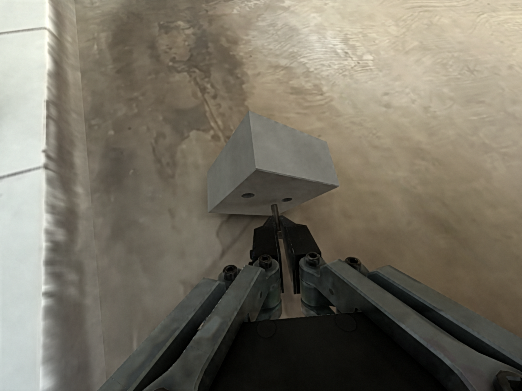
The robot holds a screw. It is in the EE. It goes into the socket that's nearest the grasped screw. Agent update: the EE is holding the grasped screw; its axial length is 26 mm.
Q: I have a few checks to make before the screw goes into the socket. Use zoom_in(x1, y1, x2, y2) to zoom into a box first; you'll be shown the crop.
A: zoom_in(220, 160, 320, 260)
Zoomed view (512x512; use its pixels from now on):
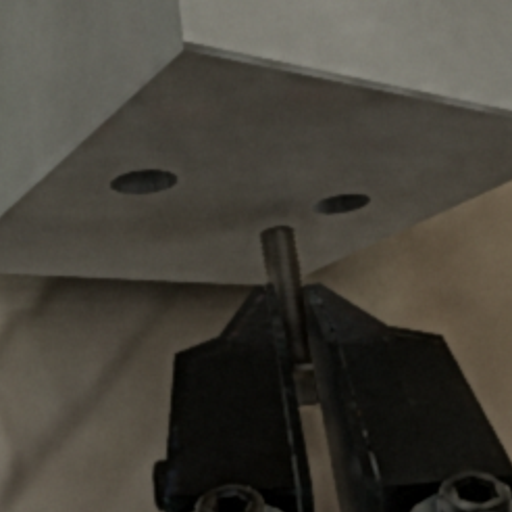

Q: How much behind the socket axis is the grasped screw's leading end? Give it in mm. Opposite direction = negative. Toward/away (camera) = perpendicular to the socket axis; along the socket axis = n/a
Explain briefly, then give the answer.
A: Leading end at x=277, y=230, socket at x=340, y=204
Gap along the axis ≈ 3.3 mm
Pushed straight in, it lands at x=274, y=209
Its miss has a component of 5.2 px toward the viewer
Scale that way ≈ 2.03 px/mm
Offset = 5.2 / 2.03 = 2.6 mm
Answer: -2.6

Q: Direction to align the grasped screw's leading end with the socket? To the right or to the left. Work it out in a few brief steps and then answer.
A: Leading end at x=277, y=230, socket at x=340, y=204
Gap along the axis ≈ 3.3 mm
Pushed straight in, it lands at x=274, y=209
Its miss has a component of 66.8 px to the left
Scale that way ≈ 6.55 px/mm
Offset = 66.8 / 6.55 = 10.2 mm
Answer: Right
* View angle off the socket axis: 72 degrees
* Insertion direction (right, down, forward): [-0.12, -0.93, 0.35]
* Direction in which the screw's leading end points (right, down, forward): [-0.12, -0.93, 0.34]
